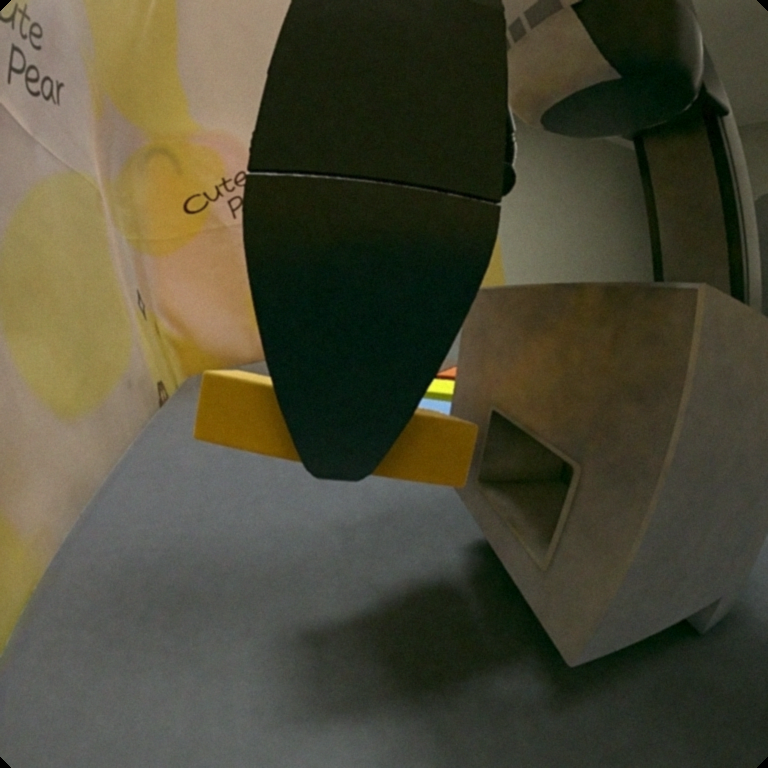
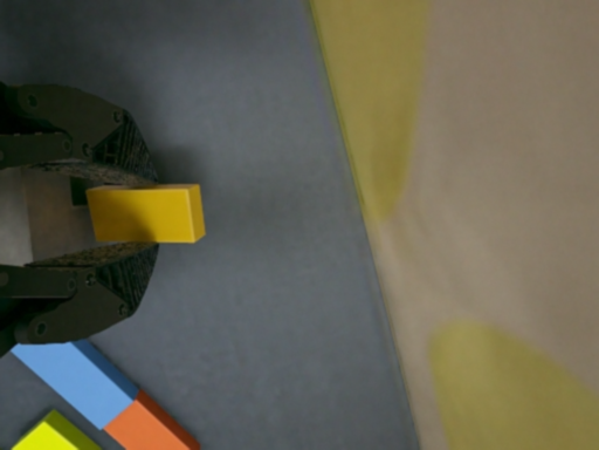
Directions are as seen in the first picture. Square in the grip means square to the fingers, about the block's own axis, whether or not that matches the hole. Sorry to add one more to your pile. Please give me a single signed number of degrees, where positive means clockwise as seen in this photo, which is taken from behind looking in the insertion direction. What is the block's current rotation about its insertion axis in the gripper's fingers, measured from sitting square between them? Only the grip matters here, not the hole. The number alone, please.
-14
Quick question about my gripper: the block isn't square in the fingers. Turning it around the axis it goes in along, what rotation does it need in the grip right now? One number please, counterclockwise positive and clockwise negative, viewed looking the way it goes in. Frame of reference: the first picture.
-14°
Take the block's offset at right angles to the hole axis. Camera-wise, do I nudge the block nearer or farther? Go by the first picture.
nearer
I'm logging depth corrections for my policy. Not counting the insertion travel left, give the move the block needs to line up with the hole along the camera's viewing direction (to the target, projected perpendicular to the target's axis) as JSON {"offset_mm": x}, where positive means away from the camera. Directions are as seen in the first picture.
{"offset_mm": -20.1}
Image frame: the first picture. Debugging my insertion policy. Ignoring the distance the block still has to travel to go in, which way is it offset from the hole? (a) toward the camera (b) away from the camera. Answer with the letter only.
b
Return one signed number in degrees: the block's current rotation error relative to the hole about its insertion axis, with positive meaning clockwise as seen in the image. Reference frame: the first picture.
-11
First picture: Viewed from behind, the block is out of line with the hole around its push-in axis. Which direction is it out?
Counterclockwise
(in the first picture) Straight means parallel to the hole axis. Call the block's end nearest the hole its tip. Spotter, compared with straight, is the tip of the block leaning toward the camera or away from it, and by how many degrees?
Away from the camera, 2°
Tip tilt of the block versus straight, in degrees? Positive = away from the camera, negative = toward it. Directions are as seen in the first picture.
+2°
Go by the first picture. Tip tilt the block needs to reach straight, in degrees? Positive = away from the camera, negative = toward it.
-2°
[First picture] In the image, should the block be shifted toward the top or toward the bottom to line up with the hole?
Toward the bottom
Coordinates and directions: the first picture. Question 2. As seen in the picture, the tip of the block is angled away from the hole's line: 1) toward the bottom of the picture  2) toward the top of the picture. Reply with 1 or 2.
1
